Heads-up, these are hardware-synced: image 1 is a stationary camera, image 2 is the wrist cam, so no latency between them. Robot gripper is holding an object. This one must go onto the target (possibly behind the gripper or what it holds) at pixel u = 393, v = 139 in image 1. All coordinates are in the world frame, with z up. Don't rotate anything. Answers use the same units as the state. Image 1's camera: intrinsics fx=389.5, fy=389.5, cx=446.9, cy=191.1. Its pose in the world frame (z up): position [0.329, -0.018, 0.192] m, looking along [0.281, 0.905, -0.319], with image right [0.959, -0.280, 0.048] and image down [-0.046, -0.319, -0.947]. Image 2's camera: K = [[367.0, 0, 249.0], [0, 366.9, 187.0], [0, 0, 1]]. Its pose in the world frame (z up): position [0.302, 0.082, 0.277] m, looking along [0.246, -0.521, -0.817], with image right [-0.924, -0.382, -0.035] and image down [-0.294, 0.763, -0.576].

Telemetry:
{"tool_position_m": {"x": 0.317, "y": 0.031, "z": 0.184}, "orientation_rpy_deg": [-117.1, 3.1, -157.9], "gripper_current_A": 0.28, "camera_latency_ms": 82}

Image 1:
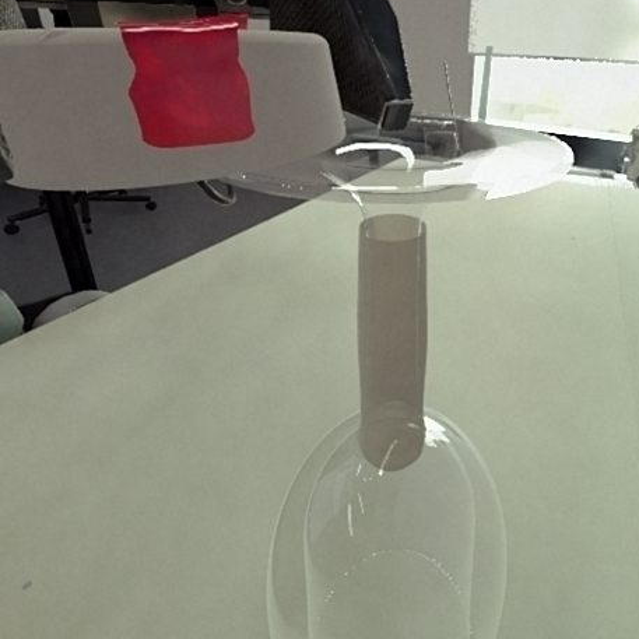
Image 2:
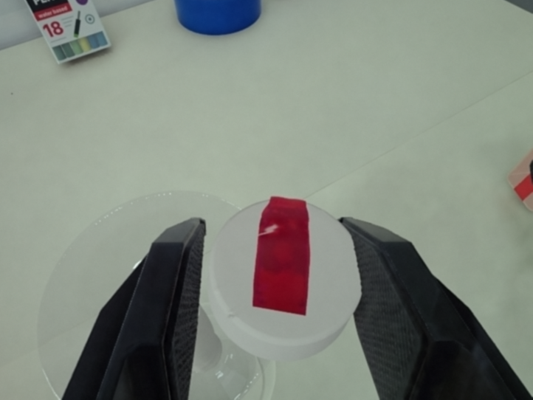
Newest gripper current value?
0.28 A
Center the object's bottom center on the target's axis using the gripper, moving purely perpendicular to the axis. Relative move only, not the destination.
{"x": 0.030, "y": 0.014, "z": 0.000}
